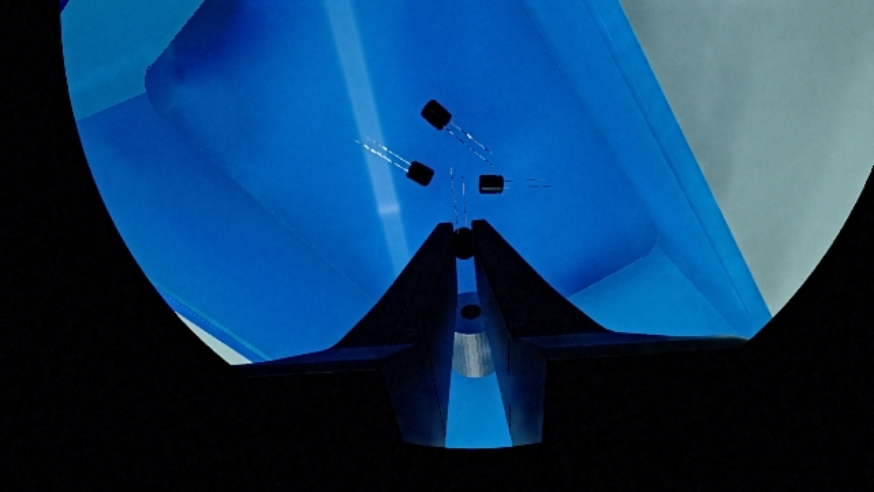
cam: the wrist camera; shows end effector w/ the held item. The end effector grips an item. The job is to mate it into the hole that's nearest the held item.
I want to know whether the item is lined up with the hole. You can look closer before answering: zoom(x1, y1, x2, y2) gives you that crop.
zoom(300, 120, 540, 360)
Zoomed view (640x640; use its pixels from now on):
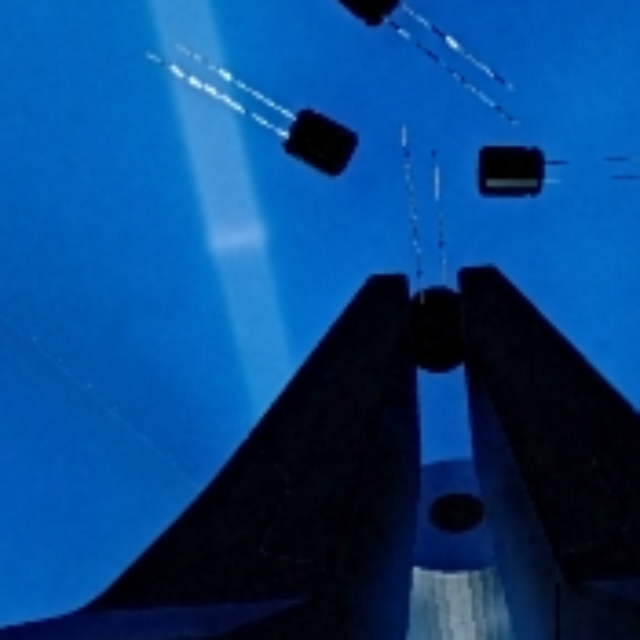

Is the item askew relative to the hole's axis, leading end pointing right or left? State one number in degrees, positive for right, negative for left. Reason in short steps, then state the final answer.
Leading end at [440, 357]
20 mm back along its center line: [425, 204]
If it were straight, that would be at [423, 197]
The difference has a component of 1.8 px right
At about 9.81 px/mm, that's 1.8 / 9.81 = 0.2 mm
Its back end leans asin(0.2 / 20) = 1° that way, so its leading end points left
Answer: -1
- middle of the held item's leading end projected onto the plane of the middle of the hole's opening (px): [458, 524]
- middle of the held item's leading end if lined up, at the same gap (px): [438, 347]
